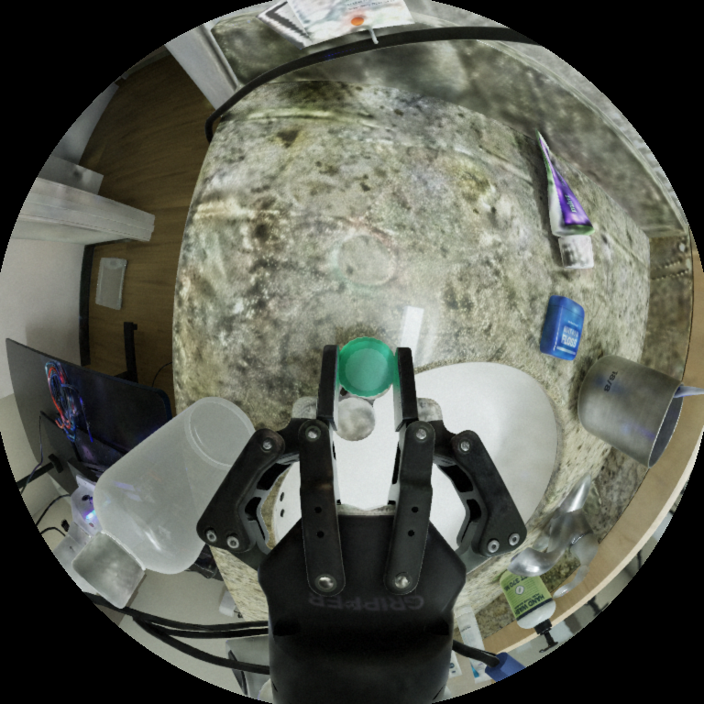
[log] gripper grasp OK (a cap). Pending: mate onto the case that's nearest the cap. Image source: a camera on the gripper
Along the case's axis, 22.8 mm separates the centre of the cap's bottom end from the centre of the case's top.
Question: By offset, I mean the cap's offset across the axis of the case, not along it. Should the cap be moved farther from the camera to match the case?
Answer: Yes

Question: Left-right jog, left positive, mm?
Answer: -1.3 mm

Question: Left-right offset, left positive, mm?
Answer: 1.3 mm

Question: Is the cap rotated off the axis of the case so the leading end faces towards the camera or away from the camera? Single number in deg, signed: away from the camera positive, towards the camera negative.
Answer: +3.5
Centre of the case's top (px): [371, 380]
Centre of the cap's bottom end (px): [365, 366]
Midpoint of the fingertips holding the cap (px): [366, 355]
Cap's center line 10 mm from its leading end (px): [366, 369]
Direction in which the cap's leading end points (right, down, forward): [0.00, -0.14, 0.99]
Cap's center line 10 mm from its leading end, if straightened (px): [366, 371]
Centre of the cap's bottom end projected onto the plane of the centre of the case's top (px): [363, 356]
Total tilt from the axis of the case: 3.5°
